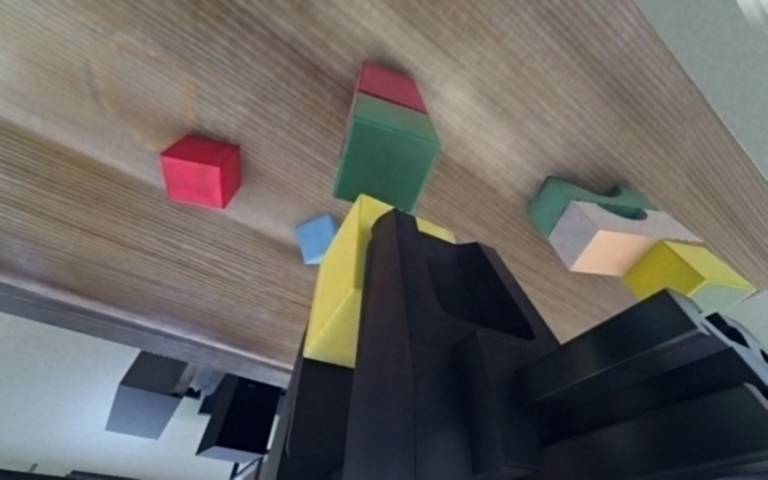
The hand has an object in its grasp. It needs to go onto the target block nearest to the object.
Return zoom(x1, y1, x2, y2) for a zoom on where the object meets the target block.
zoom(210, 60, 510, 360)
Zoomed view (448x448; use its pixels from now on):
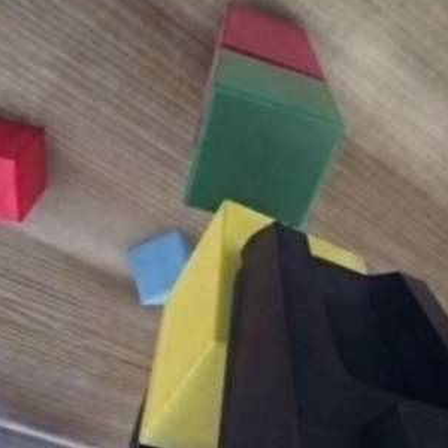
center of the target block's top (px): (260, 169)
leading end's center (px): (260, 279)
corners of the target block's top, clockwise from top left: (211, 82), (348, 126), (299, 237), (181, 207)
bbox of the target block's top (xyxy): [181, 82, 348, 237]
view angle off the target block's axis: 27 degrees
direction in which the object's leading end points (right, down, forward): [-0.01, -0.68, 0.73]
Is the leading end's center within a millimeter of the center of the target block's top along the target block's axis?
no
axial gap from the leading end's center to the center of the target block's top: 24 mm
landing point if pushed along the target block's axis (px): (258, 214)
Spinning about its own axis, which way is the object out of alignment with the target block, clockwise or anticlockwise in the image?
It's out clockwise.
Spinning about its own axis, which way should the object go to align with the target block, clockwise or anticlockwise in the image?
It should go anticlockwise.
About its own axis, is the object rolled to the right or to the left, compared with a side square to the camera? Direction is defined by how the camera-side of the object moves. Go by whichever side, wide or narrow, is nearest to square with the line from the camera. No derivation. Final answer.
right
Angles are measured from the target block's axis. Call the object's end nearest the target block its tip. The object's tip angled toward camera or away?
toward
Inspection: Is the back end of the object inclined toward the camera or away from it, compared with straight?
The back end is inclined 4° away from the camera.
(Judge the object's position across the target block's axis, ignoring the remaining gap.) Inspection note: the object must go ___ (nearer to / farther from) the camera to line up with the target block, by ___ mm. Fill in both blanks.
Nearer to, 12 mm
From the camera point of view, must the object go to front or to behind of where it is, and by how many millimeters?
To front, 12 mm
